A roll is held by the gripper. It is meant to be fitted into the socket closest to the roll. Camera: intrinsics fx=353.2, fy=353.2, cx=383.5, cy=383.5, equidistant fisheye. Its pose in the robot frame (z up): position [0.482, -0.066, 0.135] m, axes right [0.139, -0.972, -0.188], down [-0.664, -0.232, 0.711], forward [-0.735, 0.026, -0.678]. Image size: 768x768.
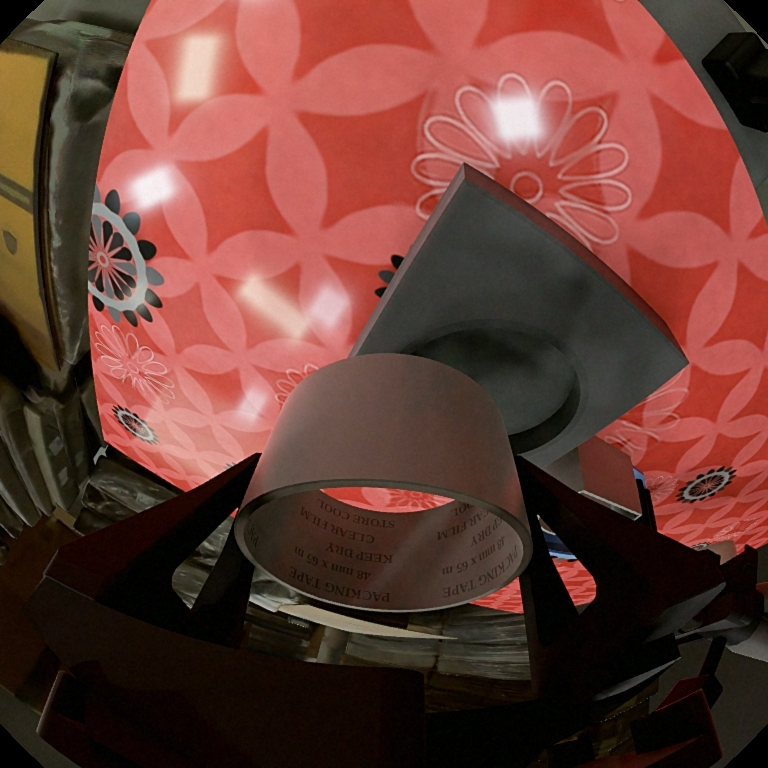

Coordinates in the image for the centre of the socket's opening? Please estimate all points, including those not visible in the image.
(485, 406)

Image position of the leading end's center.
(390, 453)

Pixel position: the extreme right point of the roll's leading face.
(504, 453)

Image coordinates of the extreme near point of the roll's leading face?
(383, 353)

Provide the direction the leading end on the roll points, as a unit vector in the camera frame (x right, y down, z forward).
[0.07, -0.59, 0.81]

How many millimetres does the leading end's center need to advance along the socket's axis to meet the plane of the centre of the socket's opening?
38.1 mm

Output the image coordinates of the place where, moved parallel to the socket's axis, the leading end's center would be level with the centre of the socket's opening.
(406, 378)

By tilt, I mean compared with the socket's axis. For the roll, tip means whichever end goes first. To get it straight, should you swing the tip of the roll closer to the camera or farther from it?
closer

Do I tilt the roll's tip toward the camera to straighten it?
Yes.

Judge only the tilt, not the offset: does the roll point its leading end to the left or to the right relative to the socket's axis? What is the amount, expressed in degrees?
Left, 7.4°

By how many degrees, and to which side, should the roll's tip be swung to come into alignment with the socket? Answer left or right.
7.4 degrees, right

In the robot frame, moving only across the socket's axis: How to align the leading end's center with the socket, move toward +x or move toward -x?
-x

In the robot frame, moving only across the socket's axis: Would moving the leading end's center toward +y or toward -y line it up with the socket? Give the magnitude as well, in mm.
-y, 37.8 mm

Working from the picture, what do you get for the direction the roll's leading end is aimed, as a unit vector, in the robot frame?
[-0.19, 0.09, -0.98]

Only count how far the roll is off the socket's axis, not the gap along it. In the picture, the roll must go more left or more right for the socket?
More right

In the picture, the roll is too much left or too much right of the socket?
Too much left

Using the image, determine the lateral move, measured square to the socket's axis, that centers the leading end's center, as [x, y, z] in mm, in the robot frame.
[-5.3, -37.8, 0.0]

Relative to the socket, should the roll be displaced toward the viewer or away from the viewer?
Away from the viewer

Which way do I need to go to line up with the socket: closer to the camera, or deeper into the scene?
Deeper into the scene.

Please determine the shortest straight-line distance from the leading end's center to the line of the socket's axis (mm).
38.2 mm
